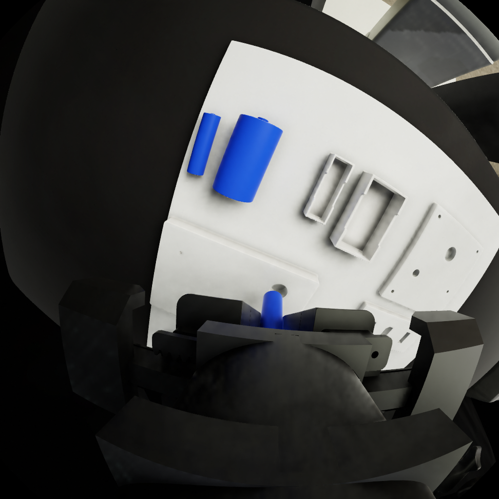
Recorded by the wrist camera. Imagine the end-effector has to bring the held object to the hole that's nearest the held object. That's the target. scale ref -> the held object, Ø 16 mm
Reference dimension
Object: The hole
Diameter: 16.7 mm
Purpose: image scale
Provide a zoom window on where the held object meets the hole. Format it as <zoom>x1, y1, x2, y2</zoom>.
<zoom>220, 240, 320, 340</zoom>
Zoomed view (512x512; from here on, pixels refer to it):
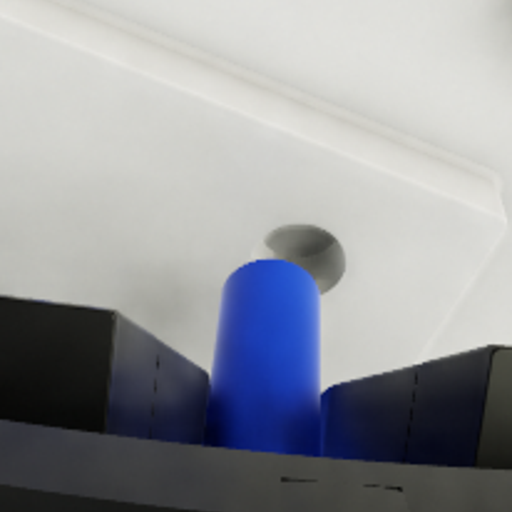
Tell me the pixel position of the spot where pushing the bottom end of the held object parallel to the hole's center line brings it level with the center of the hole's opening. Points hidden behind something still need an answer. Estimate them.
(272, 223)
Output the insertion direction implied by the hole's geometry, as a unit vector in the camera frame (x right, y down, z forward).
[0.11, -0.42, 0.90]
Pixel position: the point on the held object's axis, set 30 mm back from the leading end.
(262, 421)
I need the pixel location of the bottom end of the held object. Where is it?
(270, 298)
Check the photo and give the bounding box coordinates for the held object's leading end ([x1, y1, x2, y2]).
[220, 257, 319, 338]
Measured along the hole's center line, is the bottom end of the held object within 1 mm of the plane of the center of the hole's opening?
no
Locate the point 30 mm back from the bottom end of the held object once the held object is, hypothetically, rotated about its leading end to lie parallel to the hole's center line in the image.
(265, 427)
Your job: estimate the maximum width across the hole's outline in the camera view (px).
93 px
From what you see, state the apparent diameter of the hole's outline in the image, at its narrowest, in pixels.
75 px
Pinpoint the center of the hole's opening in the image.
(298, 263)
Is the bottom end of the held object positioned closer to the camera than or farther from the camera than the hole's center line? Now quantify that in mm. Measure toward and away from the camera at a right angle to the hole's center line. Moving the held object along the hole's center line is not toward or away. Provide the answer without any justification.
closer, 9 mm
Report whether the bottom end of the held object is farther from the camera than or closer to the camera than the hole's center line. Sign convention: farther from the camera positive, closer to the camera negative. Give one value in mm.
-9
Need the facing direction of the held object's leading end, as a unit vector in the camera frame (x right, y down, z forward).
[0.12, -0.38, 0.92]
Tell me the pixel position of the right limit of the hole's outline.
(345, 263)
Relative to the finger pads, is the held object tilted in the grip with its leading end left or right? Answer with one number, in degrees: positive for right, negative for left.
0
